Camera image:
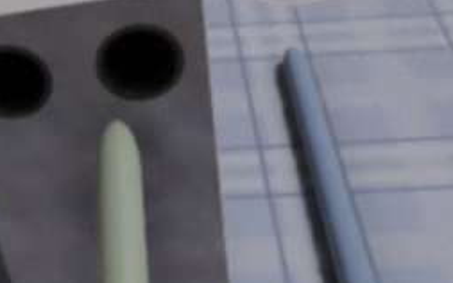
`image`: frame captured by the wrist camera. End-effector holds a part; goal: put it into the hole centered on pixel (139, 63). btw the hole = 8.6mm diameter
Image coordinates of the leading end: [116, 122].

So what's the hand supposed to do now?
Swing the part's tail end 14° toward the camera, pivoting on its leading end. Move the part 3.1 mm right and 7.0 mm toward the camera. Then slide it straight in.
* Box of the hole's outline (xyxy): [102, 30, 177, 95]
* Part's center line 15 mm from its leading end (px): [120, 227]
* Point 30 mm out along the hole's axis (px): [152, 244]
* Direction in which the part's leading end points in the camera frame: [-0.02, -0.86, 0.51]
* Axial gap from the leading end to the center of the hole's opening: 1.6 mm
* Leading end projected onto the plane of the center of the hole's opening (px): [116, 114]
